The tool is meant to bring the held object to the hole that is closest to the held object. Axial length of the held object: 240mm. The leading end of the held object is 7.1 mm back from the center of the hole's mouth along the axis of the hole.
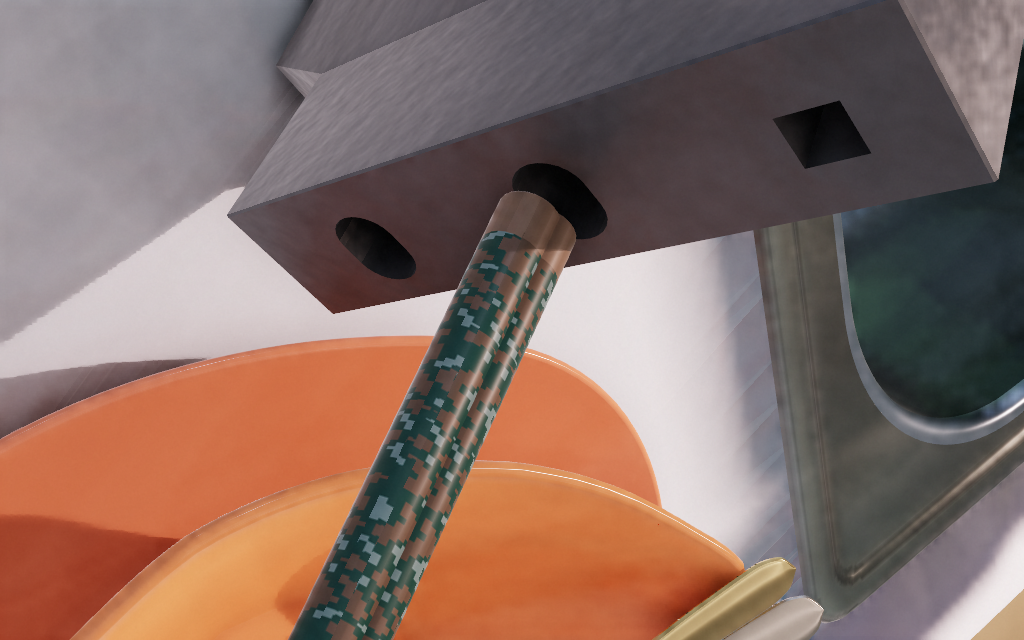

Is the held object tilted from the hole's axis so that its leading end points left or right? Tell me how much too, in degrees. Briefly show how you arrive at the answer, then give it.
Leading end at [539, 218]
50 mm back along its center line: [400, 512]
If it were straight, that would be at [402, 510]
The difference has a component of 0.6 px left
At about 7.99 px/mm, that's 0.6 / 7.99 = 0.1 mm
Its back end leans asin(0.1 / 50) = 0° that way
Answer: 0 deg
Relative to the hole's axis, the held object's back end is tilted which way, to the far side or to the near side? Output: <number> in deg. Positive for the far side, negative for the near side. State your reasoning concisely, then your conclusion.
If it were straight, the held object would be seen about 53° from end-on
It's seen about 54° from end-on
Its back end leans 54 - 53 = 1° to the far side, so its leading end points to the near side
Answer: 1
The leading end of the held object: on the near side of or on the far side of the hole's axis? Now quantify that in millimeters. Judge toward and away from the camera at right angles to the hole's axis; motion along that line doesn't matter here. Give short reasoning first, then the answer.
Leading end at [539, 218], hole at [559, 202]
Gap along the axis ≈ 7.1 mm
Pushed straight in, it lands at [555, 184]
Its miss has a component of 14.5 px to the near side
Scale that way ≈ 4.06 px/mm
Offset = 14.5 / 4.06 = 3.6 mm
Answer: 3.6 mm to the near side
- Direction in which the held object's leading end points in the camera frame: [0.36, -0.78, 0.51]
